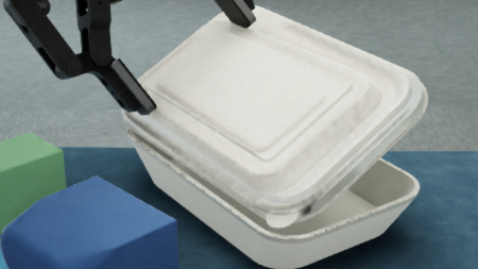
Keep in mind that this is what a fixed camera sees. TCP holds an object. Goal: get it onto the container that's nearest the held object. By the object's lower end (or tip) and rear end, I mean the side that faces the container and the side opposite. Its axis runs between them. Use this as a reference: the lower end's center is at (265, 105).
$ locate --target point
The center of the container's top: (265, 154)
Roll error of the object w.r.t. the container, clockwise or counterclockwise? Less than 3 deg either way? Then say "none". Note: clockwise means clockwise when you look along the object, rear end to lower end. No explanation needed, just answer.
none
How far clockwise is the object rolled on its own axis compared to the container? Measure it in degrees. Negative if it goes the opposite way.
-1
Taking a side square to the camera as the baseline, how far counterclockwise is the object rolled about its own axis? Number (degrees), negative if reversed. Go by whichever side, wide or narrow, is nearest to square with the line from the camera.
23
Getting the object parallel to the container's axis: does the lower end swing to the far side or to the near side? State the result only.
near side
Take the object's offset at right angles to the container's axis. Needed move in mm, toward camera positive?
9.4 mm
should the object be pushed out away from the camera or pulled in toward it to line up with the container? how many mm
pulled in toward the camera, 9.4 mm
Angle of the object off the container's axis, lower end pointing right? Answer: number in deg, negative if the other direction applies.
20
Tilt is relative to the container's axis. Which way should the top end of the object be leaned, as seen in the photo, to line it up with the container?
Right
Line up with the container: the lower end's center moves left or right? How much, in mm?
0.9 mm right
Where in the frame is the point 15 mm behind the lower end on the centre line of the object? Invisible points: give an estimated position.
(256, 87)
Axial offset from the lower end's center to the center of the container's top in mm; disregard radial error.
29.0 mm
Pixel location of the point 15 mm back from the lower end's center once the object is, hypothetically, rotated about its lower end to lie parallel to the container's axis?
(265, 82)
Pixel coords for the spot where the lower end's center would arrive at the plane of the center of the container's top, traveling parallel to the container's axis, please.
(264, 147)
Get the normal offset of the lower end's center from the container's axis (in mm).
9.5
